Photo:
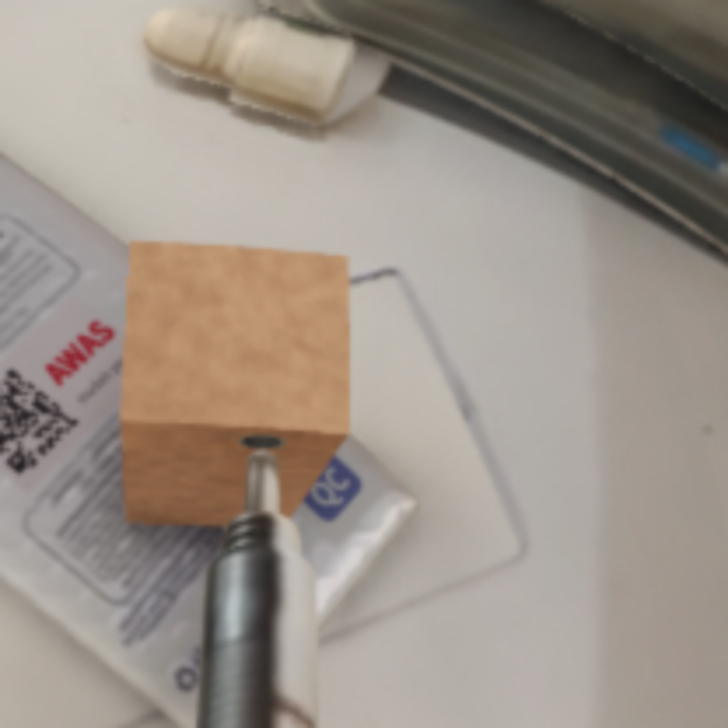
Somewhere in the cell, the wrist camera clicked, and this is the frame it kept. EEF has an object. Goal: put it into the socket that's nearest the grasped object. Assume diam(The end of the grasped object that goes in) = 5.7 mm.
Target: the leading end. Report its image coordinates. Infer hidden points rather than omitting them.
(262, 461)
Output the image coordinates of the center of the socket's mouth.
(261, 442)
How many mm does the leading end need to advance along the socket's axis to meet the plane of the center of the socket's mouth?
4.6 mm
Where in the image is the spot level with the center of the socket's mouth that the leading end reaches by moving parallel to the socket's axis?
(263, 436)
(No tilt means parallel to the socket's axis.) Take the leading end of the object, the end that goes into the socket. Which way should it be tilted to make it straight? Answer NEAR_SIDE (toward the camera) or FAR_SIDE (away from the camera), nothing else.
NEAR_SIDE
